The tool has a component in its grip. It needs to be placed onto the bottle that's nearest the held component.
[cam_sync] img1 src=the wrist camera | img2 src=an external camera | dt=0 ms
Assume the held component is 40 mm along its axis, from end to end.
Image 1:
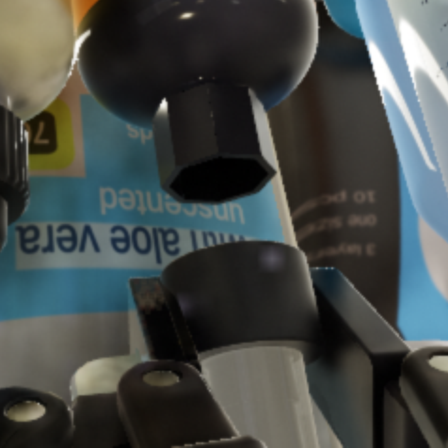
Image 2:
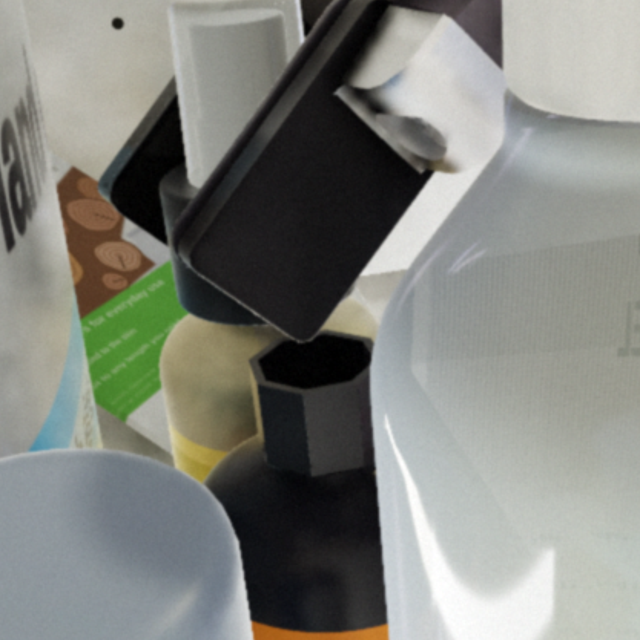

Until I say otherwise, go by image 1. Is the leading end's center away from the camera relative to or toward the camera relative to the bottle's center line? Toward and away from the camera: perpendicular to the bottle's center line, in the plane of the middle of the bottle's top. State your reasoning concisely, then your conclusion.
Image 1: leading end at [231, 267], bottle at [218, 180]
Image 2: leading end at [268, 287], bottle at [315, 360]
Let g be the gap along the axis, d the offset away from image 1's camera, and s the offset to the right in image 1
s ≈ -0.4 mm
In image 1 it looks 15.7 mm out along the axis: 0.9 g + 0.44 d = 15.7
In image 2 it looks -5.7 mm across the axis (right is positive): -0.8 d + 0.6 s = -5.7
Solving: g = 14.1 mm, d = 6.8 mm
Final answer: away

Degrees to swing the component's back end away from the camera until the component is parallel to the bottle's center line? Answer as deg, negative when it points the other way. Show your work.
If it were straight, the component would be seen about 69° from end-on
It's seen about 70° from end-on
Its back end leans 70 - 69 = 1° away from the camera, so its leading end points toward the camera
Final answer: -1
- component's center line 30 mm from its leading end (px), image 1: [262, 440]
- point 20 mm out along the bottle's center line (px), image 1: [237, 285]
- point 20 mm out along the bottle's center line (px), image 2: [303, 235]
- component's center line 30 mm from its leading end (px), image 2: [242, 74]
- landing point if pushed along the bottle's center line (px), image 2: [278, 375]
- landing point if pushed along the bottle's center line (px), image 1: [219, 196]

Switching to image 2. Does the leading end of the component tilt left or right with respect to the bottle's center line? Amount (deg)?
0°
